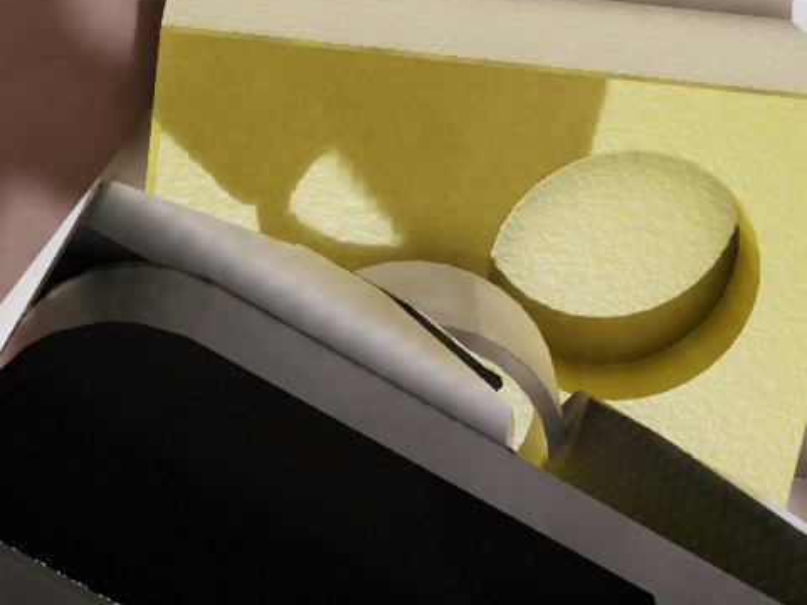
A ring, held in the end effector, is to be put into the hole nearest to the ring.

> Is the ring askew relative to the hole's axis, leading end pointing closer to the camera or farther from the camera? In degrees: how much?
2° farther

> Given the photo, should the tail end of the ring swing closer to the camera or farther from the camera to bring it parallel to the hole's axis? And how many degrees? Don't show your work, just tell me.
2° farther

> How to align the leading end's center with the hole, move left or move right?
Right

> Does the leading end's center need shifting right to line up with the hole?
Yes
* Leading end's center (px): (411, 393)
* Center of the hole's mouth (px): (623, 278)
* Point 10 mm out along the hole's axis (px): (645, 322)
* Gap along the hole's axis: 13.9 mm
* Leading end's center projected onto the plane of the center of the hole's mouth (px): (400, 327)
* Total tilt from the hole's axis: 4°
